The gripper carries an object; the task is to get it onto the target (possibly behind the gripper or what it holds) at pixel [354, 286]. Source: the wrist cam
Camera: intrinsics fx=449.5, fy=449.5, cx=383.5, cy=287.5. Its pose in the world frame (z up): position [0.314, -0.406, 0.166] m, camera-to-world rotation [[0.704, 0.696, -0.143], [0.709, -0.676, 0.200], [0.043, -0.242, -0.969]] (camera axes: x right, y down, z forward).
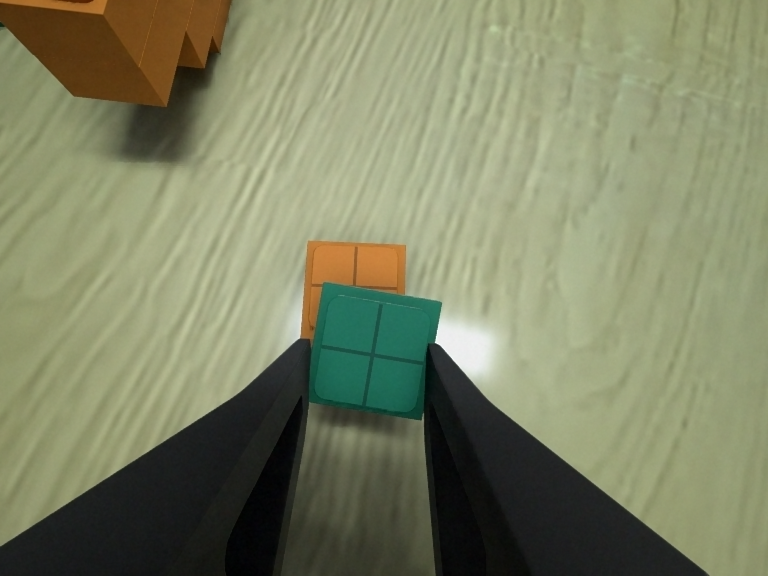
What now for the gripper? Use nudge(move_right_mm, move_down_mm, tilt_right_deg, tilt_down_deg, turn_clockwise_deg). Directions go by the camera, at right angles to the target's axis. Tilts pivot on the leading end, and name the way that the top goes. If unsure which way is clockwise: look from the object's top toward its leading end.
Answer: nudge(-5.6, -18.6, 1, -15, -7)
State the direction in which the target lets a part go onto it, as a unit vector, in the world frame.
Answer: [0.00, 0.00, -1.00]
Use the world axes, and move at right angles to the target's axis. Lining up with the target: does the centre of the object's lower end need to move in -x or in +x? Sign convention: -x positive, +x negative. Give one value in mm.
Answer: 17.2
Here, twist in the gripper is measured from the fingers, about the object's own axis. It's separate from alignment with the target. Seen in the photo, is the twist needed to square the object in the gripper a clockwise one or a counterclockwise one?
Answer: It's a counterclockwise twist.
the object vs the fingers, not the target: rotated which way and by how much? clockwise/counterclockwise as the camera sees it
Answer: clockwise, 7.4°
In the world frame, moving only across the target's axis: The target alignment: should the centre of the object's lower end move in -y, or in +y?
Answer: +y
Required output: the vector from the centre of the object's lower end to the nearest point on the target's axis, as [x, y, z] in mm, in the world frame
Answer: [-17.2, 9.1, 0.0]
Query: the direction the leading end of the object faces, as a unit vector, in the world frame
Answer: [-0.17, 0.20, -0.97]
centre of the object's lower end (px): [372, 346]
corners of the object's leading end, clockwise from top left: [326, 281], [437, 300], [418, 410], [308, 392]
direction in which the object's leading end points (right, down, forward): [-0.02, -0.02, 1.00]
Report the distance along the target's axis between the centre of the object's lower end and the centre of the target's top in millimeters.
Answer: Can't tell exactly from nearly end-on: roughly 0 to 12 mm. A look from the side would settle it.
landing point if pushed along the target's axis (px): [372, 348]
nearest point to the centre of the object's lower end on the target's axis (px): [353, 282]
